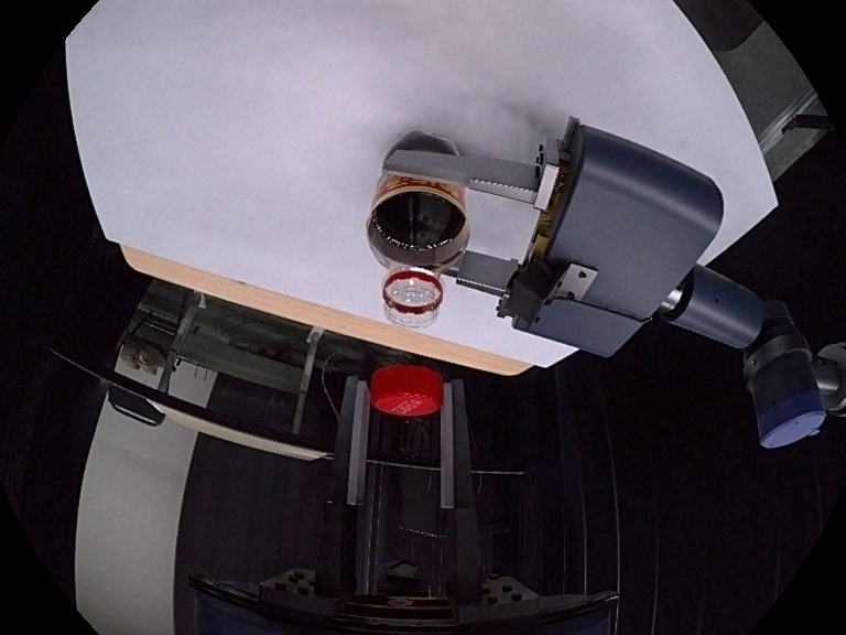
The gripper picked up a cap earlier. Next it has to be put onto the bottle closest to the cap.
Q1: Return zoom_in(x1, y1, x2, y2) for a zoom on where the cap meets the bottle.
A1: zoom_in(310, 250, 480, 420)
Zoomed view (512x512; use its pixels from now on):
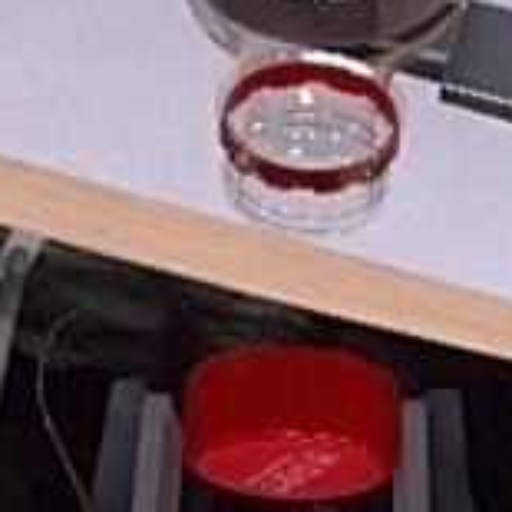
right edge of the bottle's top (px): (384, 204)
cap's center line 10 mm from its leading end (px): (290, 455)
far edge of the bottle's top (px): (302, 240)
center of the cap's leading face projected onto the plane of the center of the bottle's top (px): (306, 197)
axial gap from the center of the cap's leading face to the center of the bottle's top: 32.3 mm
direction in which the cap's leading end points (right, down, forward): [0.02, -0.83, 0.56]
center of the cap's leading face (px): (293, 388)

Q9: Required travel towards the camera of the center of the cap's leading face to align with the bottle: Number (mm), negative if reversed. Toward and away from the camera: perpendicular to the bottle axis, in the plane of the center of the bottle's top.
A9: -0.5

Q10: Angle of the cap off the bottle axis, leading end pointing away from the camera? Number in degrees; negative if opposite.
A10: 0
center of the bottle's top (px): (304, 198)
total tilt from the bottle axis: 1°
